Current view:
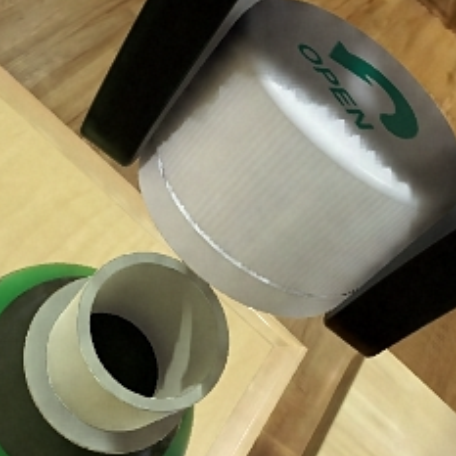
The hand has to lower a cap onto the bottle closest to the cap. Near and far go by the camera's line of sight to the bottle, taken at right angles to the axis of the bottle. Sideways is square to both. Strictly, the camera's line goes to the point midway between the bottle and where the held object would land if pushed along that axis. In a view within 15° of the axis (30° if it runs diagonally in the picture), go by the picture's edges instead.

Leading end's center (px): (255, 207)
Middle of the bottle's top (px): (157, 328)
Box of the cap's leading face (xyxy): [137, 114, 354, 318]
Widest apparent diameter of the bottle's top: 167 px
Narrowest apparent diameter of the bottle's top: 147 px
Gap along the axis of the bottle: 27 mm
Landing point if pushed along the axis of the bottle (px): (163, 284)
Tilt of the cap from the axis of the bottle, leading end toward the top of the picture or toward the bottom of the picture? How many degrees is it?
Down, 8°
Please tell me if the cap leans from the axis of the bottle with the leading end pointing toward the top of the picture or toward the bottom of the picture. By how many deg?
Down, 8°
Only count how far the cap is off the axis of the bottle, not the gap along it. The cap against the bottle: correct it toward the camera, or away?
toward the camera
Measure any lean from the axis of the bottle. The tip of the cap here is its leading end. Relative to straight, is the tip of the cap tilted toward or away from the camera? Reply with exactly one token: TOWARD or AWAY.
TOWARD
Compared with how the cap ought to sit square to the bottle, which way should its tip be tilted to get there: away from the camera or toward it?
Away from the camera
